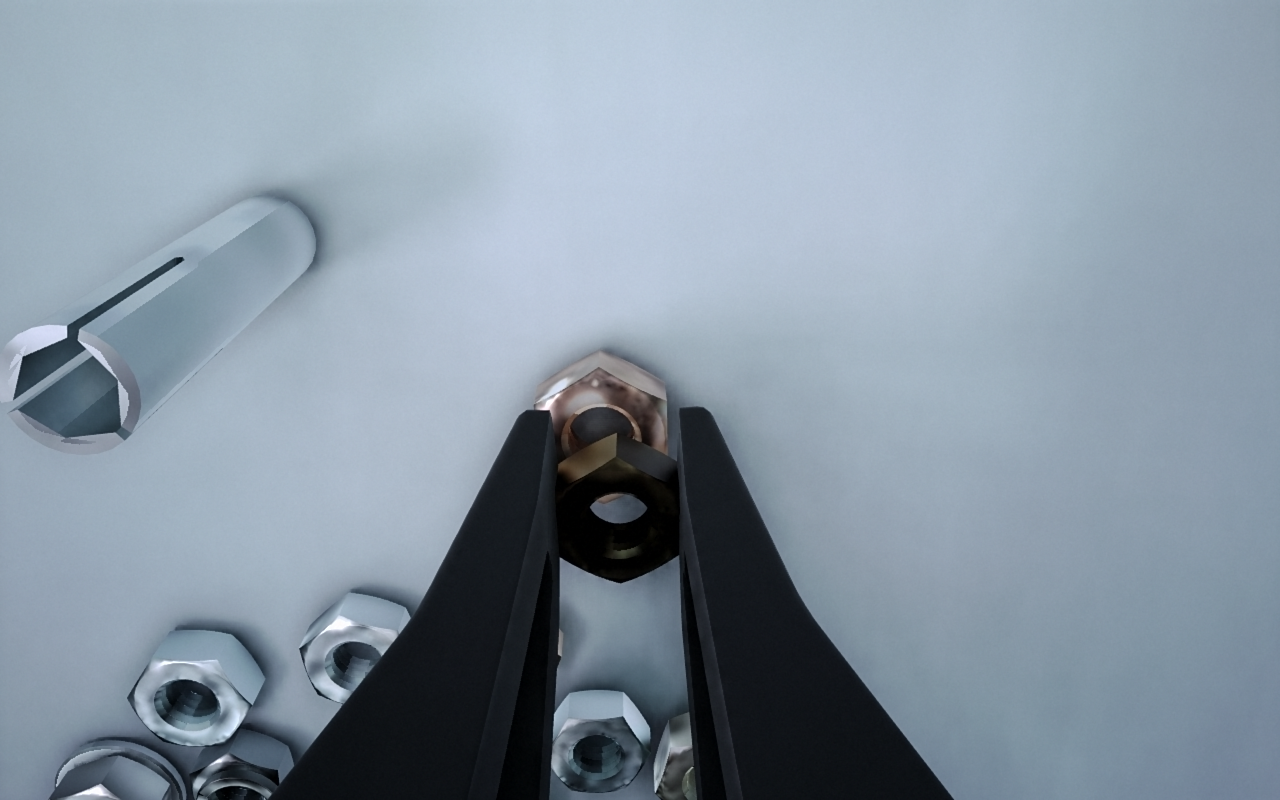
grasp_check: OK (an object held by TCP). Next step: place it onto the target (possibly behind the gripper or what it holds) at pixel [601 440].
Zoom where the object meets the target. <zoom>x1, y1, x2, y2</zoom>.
<zoom>430, 340, 760, 670</zoom>
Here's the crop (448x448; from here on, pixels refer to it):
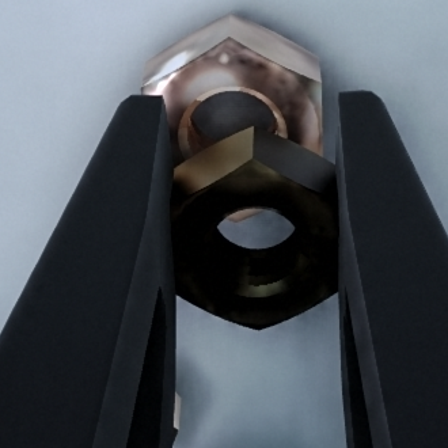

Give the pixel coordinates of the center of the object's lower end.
(256, 207)

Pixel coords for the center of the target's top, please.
(233, 136)

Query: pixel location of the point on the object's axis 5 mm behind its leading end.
(255, 238)

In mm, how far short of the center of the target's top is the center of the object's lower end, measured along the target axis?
3 mm

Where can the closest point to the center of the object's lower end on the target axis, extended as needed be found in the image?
(232, 149)

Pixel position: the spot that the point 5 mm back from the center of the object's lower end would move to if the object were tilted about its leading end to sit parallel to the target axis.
(256, 235)

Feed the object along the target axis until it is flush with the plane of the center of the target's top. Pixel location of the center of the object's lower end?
(256, 193)

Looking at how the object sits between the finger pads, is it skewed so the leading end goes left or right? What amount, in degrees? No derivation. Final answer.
0°

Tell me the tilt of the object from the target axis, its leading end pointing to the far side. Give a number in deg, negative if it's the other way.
-3

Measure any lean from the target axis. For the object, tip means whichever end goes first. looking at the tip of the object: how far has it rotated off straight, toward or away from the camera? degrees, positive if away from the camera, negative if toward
-3°

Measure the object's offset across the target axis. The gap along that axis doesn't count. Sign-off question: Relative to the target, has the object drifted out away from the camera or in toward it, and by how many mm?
Out away from the camera, 6 mm

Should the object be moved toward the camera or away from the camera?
toward the camera

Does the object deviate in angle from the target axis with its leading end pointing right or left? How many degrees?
1° right

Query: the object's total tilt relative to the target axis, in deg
3
